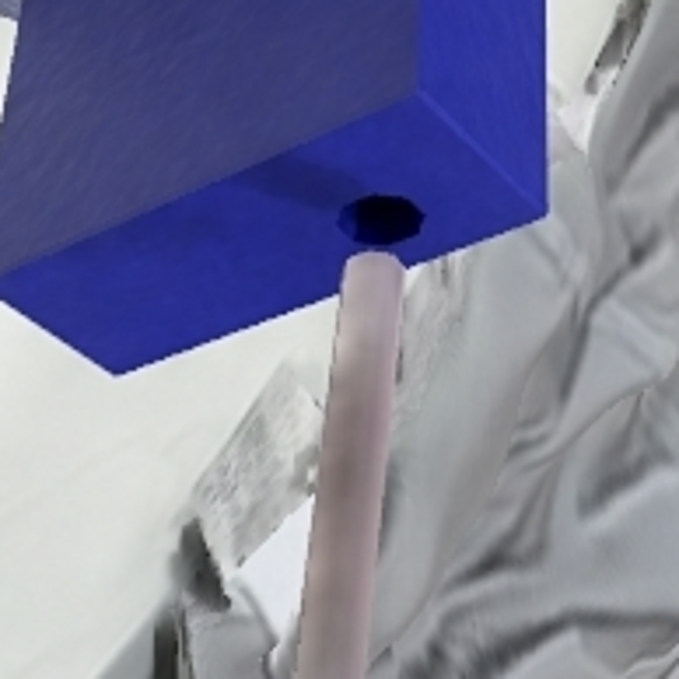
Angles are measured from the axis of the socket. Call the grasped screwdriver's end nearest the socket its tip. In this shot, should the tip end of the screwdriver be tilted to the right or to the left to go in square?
It should be tilted to the left.
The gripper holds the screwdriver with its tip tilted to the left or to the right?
The tip is tilted to the right.
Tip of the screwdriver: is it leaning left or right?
Right.
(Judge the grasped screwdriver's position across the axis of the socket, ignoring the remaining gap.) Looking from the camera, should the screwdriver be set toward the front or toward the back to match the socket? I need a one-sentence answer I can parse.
It should be set toward the back.
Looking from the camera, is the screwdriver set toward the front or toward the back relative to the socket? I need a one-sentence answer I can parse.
It is set toward the front.
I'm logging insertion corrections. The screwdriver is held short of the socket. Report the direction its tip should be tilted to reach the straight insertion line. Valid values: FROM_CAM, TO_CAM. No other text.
TO_CAM
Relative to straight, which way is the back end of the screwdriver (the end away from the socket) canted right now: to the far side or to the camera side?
Camera side
